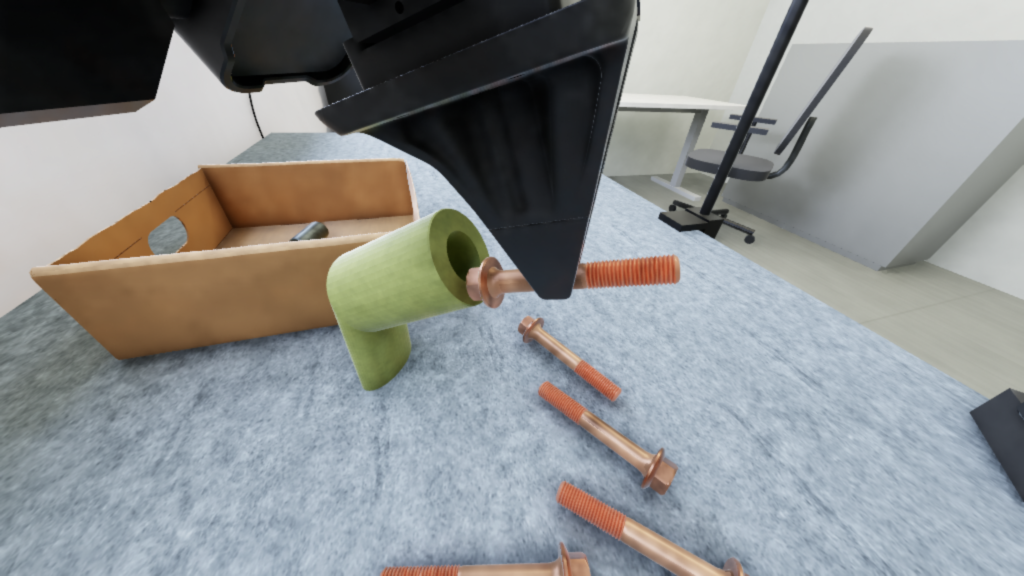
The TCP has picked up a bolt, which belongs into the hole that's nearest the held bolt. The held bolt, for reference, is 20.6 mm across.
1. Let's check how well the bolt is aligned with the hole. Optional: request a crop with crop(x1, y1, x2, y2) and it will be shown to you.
crop(410, 110, 680, 380)
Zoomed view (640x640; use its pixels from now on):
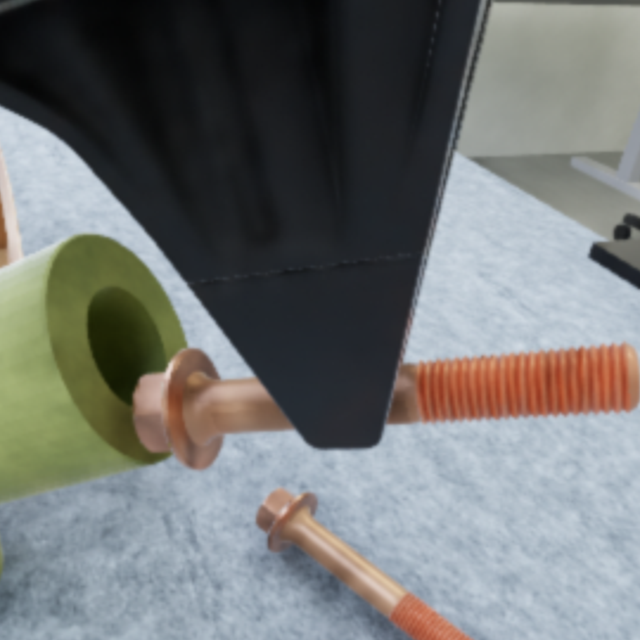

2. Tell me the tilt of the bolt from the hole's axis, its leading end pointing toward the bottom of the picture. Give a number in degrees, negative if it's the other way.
-11

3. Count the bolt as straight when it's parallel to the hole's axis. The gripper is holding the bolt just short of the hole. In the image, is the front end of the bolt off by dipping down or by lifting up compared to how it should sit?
up

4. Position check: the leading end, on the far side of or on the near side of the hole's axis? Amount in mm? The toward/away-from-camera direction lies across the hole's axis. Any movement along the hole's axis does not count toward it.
Near side, 6.0 mm

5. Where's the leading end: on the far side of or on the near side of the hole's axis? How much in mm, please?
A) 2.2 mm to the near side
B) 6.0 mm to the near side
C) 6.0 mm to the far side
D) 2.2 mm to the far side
B

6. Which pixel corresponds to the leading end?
[152, 412]

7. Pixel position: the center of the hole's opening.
[129, 347]

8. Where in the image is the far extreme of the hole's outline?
[161, 339]

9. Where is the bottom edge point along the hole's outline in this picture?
[150, 407]

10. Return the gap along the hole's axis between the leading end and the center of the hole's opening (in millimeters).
4.1 mm

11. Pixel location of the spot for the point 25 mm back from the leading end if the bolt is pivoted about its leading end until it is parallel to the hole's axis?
[281, 373]

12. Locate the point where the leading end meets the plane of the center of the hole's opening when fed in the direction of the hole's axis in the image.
[133, 417]

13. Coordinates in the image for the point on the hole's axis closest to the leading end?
[147, 341]
